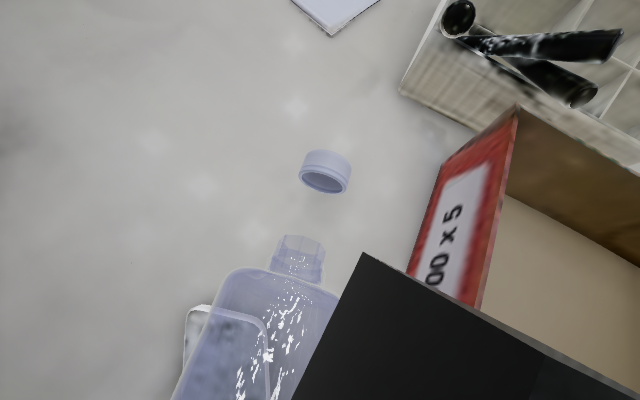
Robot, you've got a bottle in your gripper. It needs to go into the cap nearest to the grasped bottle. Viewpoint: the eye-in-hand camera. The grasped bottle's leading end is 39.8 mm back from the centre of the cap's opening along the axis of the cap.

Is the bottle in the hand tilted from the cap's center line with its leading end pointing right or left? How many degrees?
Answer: Left, 2 deg

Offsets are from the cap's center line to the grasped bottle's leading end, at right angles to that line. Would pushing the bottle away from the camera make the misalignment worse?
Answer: No

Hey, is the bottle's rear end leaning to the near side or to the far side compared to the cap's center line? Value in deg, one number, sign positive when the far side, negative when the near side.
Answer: -14
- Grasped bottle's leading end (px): (302, 245)
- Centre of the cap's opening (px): (321, 183)
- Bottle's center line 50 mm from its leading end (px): (269, 356)
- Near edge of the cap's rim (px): (324, 174)
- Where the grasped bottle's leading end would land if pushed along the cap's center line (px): (323, 179)
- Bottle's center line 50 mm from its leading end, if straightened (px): (268, 350)
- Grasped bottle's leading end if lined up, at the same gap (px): (301, 246)
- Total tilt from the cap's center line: 14 deg
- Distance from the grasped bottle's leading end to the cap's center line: 6.1 mm
